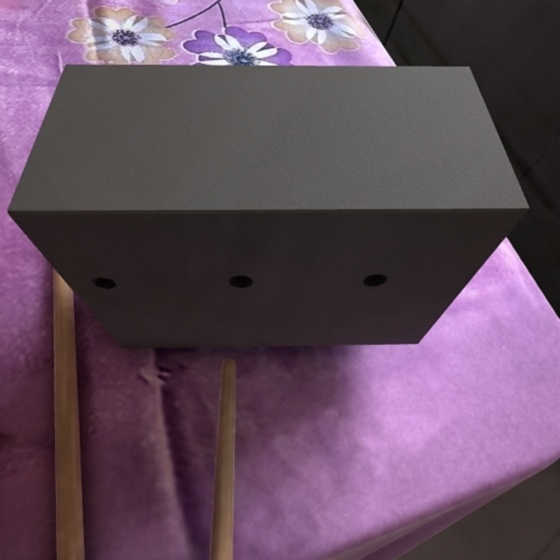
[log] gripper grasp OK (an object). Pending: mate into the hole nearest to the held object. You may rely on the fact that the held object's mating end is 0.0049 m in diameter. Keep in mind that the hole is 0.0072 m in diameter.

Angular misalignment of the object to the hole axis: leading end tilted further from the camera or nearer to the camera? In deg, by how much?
0°
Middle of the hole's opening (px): (240, 281)
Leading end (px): (229, 359)
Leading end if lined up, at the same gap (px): (239, 349)
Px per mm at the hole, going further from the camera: 1.7

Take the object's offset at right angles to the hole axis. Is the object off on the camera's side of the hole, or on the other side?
the other side

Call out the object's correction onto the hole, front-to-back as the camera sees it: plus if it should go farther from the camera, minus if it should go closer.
-8 mm
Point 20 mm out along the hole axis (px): (239, 345)
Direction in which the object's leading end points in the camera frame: [-0.02, -0.86, 0.50]
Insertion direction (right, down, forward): [-0.02, -0.86, 0.51]
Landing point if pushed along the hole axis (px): (231, 294)
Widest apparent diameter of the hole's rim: 25 px
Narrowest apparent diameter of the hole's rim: 12 px
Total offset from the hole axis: 0.9 cm
